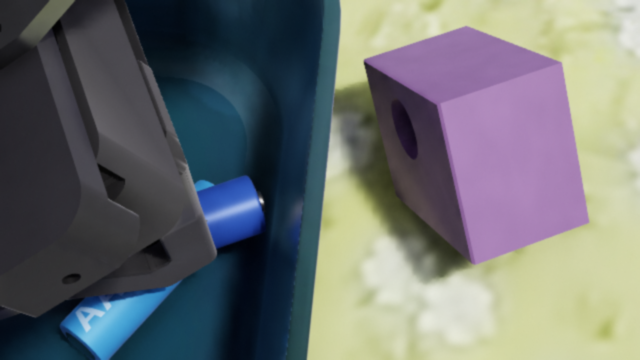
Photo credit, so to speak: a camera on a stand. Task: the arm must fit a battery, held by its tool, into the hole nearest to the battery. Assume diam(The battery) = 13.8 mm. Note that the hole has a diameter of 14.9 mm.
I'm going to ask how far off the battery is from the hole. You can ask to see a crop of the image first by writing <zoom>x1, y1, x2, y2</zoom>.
<zoom>130, 30, 420, 320</zoom>
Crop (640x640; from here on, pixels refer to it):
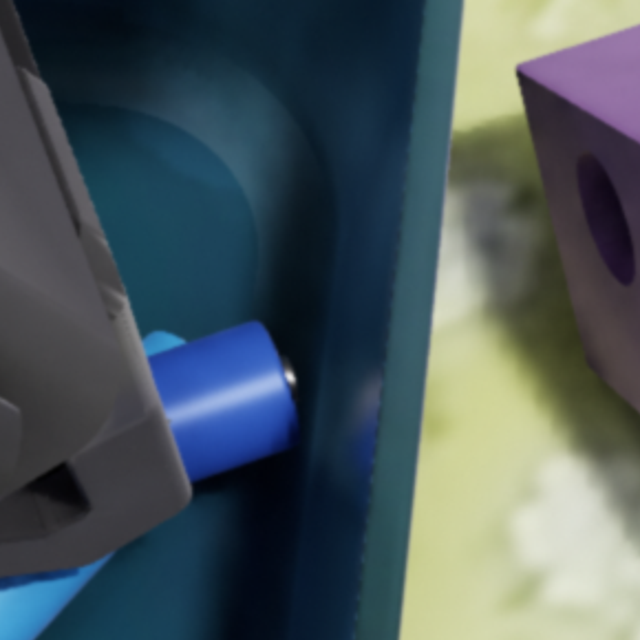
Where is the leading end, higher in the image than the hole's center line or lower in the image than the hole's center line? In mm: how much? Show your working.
Leading end at (293, 377), hole at (605, 218)
Gap along the axis ≈ 35.8 mm
Pushed straight in, it lands at (607, 268)
Its miss has a component of 48.7 px down in the image
Scale that way ≈ 9.44 px/mm
Offset = 48.7 / 9.44 = 5.2 mm
Final answer: Lower, 5.2 mm
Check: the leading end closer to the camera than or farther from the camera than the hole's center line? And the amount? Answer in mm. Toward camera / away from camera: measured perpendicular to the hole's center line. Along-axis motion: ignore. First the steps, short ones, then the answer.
Leading end at (293, 377), hole at (605, 218)
Gap along the axis ≈ 35.8 mm
Pushed straight in, it lands at (607, 268)
Its miss has a component of 14.0 px farther from the camera
Scale that way ≈ 2.47 px/mm
Offset = 14.0 / 2.47 = 5.7 mm
Final answer: Farther, 5.7 mm
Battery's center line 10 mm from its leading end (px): (202, 408)
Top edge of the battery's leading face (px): (273, 319)
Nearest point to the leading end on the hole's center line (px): (283, 327)
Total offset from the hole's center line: 7.7 mm
